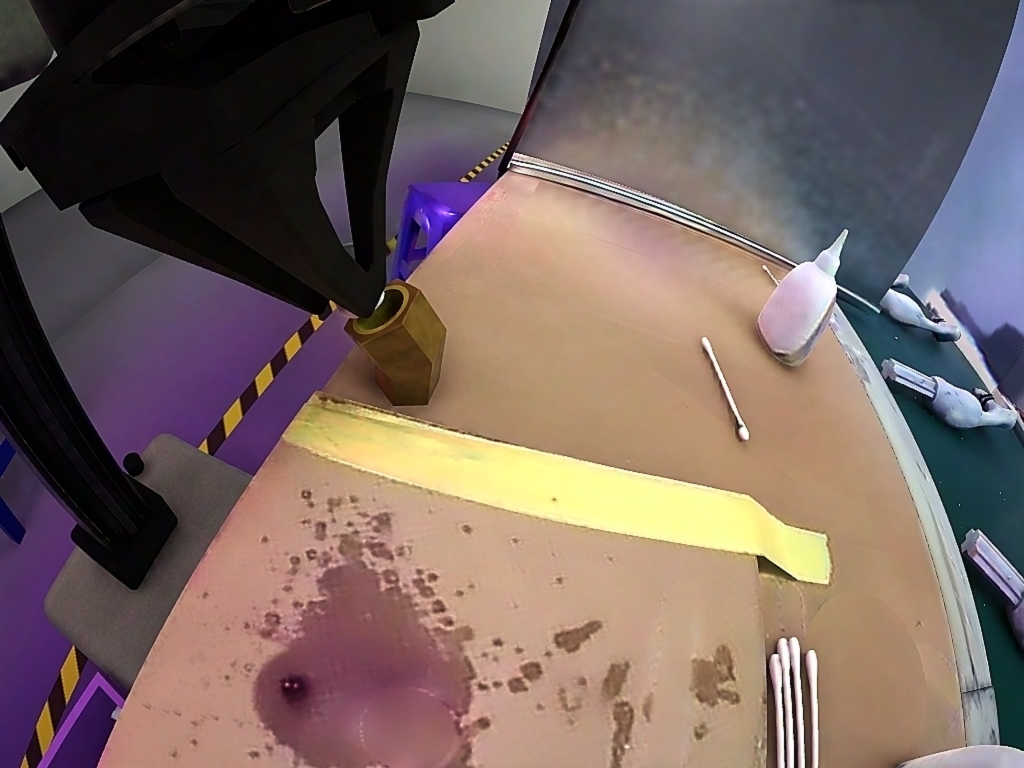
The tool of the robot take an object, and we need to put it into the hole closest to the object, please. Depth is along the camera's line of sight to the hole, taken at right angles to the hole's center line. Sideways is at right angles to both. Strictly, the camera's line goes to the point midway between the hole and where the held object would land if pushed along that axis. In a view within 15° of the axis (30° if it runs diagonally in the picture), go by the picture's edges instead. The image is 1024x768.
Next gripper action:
Swing the object's rear end 10° to the left and 8° further from the camera, pivoting on its leading end. Move the object 3.2 mm to the right and 3.8 mm nearer to the camera. Then slide it straight in.
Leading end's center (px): (361, 301)
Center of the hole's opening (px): (380, 308)
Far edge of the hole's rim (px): (371, 298)
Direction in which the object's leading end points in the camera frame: [0.11, 0.59, 0.80]
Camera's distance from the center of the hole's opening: 14.7 cm
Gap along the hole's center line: 4.4 mm
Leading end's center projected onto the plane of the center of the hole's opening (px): (368, 310)
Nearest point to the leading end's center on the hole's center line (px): (372, 299)
